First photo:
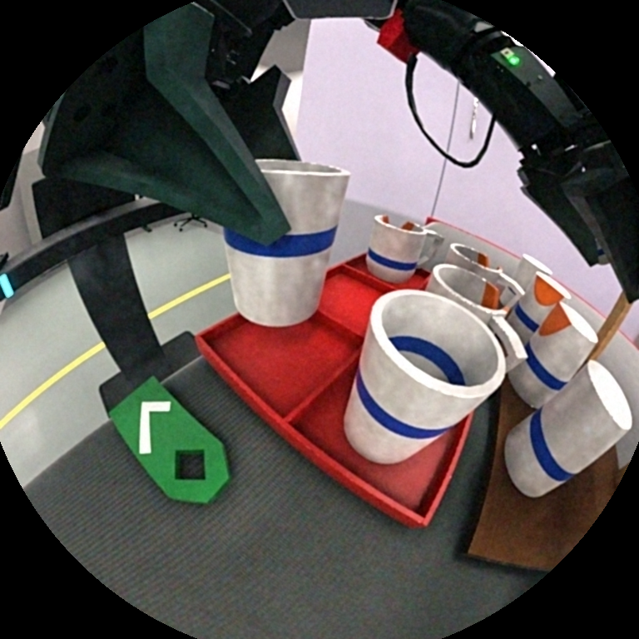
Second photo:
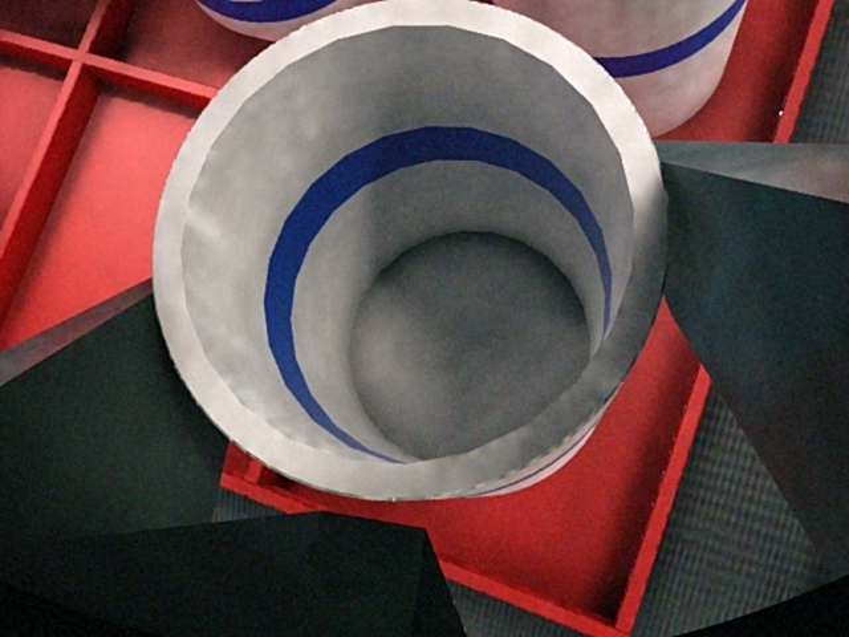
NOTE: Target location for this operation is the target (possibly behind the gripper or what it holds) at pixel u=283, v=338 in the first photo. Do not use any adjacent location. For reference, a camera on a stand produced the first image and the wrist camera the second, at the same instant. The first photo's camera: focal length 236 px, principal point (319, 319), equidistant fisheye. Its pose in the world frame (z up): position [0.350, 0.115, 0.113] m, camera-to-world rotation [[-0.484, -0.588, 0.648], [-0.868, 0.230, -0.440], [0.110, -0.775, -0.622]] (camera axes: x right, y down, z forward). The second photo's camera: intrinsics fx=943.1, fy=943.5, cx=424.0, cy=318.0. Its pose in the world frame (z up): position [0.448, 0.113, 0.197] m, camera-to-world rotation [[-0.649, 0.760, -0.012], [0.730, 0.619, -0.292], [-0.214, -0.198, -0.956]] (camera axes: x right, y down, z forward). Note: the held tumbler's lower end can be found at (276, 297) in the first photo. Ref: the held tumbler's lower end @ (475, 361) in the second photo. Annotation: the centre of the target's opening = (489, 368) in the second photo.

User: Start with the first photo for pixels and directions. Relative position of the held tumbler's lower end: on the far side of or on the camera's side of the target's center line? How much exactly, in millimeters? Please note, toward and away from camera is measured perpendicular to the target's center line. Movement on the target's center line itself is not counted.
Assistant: 0.5 mm to the camera's side

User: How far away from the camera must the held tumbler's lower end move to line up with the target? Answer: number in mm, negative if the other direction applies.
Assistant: 0.5

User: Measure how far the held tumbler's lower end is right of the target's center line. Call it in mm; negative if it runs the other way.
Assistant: -4.0

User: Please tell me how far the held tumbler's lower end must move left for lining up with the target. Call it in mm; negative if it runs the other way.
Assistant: -4.0

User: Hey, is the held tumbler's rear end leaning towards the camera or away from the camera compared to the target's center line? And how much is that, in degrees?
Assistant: 3.4° towards

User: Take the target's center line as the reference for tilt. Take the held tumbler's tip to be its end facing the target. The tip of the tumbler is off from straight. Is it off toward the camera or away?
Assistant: away
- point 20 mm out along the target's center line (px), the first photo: (284, 312)
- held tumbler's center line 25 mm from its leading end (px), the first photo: (278, 254)
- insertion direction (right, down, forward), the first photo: [-0.11, 0.78, 0.62]
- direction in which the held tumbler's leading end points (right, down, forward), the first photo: [-0.13, 0.74, 0.66]
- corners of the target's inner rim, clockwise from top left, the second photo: (382, 145), (739, 245), (614, 629), (254, 484)
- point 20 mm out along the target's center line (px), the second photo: (472, 351)
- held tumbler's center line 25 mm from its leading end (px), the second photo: (455, 326)
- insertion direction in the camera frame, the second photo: [0.21, 0.20, 0.96]
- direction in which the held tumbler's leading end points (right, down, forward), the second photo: [0.17, 0.24, 0.96]
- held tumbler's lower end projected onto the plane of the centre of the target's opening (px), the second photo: (501, 385)
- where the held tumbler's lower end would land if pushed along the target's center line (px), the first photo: (277, 339)

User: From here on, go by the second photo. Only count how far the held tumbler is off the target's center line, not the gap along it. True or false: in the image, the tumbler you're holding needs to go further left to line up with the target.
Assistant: True

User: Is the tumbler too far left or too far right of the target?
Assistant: right
